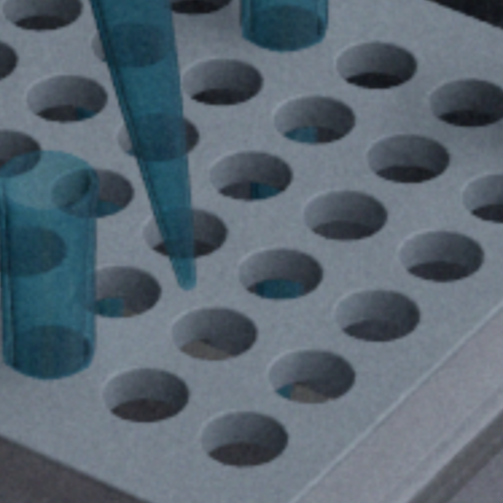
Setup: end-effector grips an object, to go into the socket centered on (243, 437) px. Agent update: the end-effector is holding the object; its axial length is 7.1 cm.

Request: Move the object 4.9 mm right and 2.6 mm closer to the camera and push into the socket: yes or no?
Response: No. Swing the object's upper end 7° right and 12° farther from the camera, pivoting on its leading end. Then make that move, and slide it straight in.
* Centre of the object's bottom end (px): (187, 283)
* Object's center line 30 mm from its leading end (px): (140, 52)
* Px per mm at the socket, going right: 11.4
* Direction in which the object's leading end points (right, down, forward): [0.15, 0.62, 0.77]
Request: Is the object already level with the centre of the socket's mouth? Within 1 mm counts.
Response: No
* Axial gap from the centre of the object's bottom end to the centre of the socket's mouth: 15.1 mm
